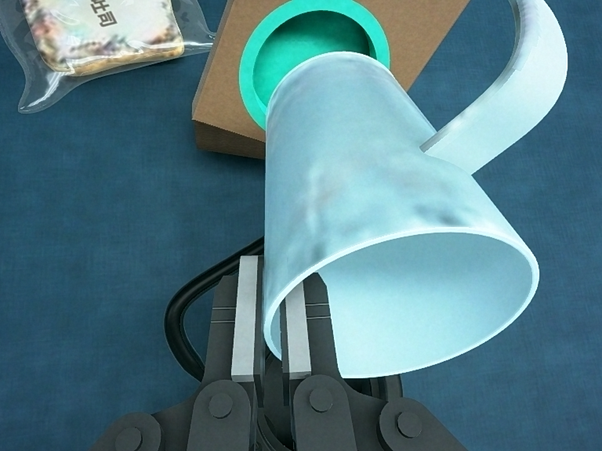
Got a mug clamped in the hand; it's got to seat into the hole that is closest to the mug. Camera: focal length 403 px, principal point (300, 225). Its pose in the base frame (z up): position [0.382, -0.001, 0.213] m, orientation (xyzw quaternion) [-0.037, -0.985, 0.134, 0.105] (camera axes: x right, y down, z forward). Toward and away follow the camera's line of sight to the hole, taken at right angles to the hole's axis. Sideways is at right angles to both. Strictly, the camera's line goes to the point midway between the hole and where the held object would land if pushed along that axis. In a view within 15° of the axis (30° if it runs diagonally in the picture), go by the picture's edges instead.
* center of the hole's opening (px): (315, 78)
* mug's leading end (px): (334, 119)
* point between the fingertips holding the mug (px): (271, 291)
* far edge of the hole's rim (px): (338, 126)
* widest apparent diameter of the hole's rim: 131 px
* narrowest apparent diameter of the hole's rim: 116 px
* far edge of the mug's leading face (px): (356, 166)
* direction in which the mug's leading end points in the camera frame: [-0.12, -0.72, 0.68]
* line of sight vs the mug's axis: 34 degrees
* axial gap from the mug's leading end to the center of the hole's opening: 34.2 mm
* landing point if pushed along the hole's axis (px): (318, 85)
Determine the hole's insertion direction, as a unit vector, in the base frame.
[0.00, -0.87, -0.50]
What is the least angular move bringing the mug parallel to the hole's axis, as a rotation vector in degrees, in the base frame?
[1, -2, 3]
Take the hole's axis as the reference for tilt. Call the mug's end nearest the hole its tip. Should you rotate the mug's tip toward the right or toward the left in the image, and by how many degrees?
Toward the left, 4°
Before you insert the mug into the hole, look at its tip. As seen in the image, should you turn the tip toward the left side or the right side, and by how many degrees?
The left side, 4 degrees
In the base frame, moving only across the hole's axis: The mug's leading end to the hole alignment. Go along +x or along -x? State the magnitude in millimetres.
1.6 mm +x
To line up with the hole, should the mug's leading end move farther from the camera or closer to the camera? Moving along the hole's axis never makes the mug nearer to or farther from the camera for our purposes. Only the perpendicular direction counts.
closer
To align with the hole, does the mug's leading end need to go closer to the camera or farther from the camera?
closer
